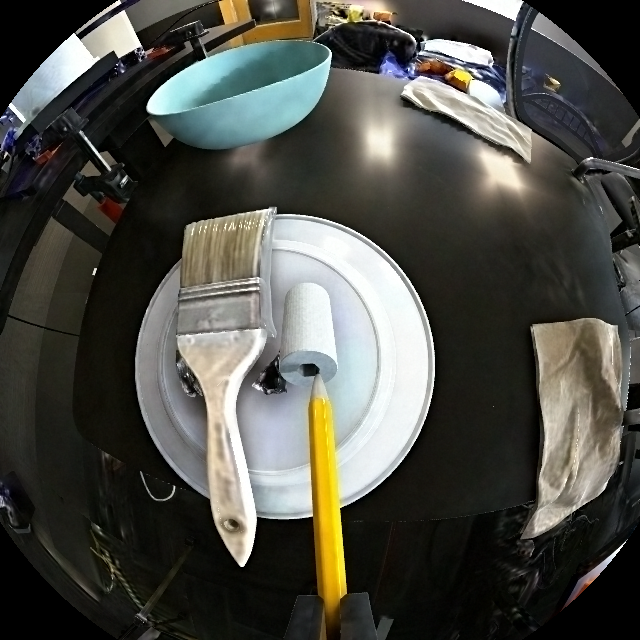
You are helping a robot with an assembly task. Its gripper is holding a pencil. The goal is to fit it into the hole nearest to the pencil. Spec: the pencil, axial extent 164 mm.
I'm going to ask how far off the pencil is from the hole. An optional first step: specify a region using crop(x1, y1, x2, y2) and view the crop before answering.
crop(250, 330, 350, 430)
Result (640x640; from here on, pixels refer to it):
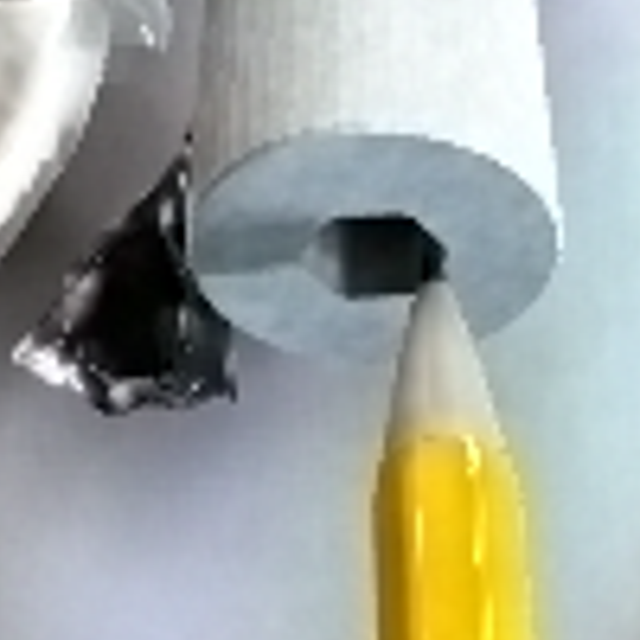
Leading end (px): (430, 248)
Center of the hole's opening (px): (373, 257)
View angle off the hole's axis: 52 deg
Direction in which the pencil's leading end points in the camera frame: [-0.06, -0.72, 0.69]
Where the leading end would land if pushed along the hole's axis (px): (429, 236)

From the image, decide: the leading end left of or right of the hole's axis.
Right

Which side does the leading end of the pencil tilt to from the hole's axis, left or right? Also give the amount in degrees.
0 deg

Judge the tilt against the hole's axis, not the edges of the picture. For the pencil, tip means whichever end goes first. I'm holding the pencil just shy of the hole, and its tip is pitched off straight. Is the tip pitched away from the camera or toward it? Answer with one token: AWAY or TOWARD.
TOWARD

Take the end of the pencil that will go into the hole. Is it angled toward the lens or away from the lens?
Toward the lens

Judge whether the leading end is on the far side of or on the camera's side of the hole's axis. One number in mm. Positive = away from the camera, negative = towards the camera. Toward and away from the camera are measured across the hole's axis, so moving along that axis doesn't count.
-1.7
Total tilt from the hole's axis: 6 deg
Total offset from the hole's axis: 3.7 mm
